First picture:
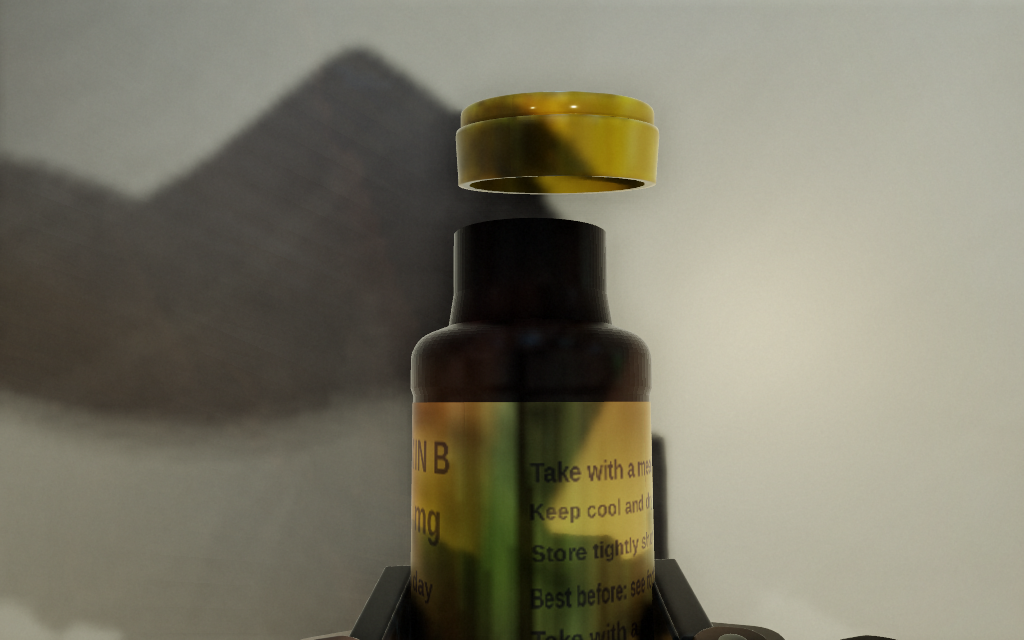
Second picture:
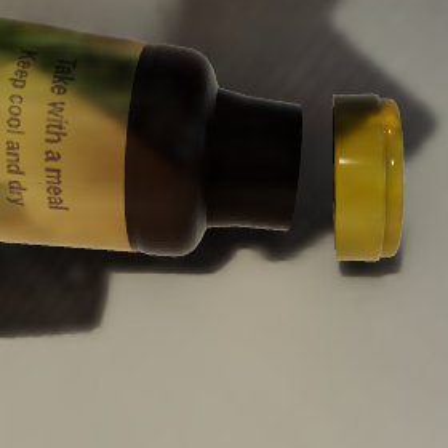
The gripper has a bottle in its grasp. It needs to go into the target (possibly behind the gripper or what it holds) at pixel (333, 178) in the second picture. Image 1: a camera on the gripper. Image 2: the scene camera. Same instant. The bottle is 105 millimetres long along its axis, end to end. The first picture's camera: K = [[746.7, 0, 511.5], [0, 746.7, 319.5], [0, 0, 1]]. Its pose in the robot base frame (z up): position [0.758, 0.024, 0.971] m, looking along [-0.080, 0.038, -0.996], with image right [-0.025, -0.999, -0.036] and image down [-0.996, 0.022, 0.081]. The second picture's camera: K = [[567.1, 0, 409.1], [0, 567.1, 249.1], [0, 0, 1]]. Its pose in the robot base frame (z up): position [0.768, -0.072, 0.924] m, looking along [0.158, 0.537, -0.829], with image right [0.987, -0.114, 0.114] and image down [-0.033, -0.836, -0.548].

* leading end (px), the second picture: (292, 168)
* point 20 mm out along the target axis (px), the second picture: (251, 178)
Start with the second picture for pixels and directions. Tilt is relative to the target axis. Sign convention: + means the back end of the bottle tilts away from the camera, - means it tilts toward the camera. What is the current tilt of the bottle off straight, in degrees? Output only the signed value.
-8.7
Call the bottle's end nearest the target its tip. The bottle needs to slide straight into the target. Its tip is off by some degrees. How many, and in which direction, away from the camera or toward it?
8.7 degrees, away from the camera.
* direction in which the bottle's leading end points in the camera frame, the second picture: [0.95, 0.08, 0.30]
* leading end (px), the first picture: (530, 236)
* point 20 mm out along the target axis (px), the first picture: (556, 282)
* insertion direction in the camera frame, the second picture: [0.99, -0.02, 0.14]
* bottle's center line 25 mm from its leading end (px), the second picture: (188, 155)
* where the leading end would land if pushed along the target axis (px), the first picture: (529, 187)
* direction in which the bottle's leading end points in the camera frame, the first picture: [0.00, -0.99, 0.11]
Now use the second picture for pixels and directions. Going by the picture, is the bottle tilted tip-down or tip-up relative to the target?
tip-down
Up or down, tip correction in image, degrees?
Up 6.8°
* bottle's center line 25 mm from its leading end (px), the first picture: (530, 354)
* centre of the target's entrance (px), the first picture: (556, 185)
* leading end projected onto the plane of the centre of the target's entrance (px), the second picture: (333, 168)
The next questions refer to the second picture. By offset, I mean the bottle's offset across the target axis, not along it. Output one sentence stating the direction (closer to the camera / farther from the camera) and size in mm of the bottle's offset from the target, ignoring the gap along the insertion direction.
The bottle is 5.4 mm farther from the camera.
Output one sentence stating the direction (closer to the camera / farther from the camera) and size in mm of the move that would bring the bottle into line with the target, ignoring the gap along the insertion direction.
Move it 5.4 mm closer to the camera.
